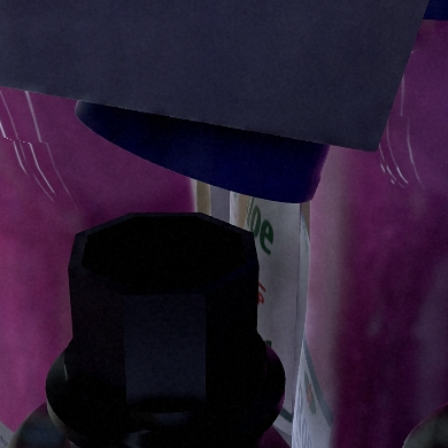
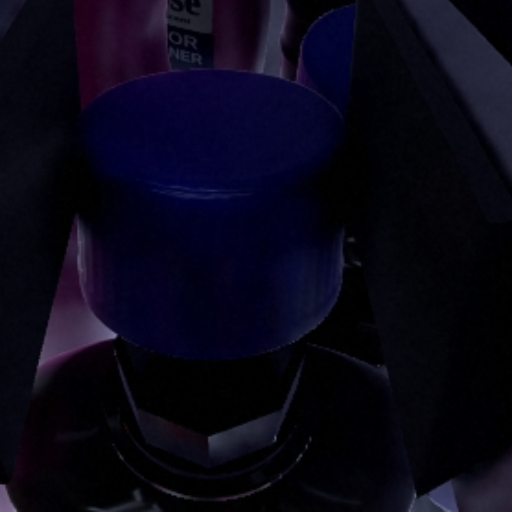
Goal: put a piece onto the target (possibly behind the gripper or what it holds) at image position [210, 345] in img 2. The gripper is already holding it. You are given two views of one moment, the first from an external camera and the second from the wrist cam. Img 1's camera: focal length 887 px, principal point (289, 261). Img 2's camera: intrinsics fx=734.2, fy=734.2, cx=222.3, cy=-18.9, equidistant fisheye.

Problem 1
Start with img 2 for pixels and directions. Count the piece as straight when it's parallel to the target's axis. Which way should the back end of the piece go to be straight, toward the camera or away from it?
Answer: Toward the camera, by 21.2°.
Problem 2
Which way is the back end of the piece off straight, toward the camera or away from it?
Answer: Away from the camera, by 21.2°.
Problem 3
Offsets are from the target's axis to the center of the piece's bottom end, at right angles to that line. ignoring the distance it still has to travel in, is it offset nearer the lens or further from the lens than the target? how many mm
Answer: further from the lens, 4 mm
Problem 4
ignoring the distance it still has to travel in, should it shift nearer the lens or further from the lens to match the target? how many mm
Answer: nearer the lens, 4 mm
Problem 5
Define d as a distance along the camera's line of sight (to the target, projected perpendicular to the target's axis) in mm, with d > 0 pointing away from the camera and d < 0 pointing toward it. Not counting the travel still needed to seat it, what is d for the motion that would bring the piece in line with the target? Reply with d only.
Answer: -4
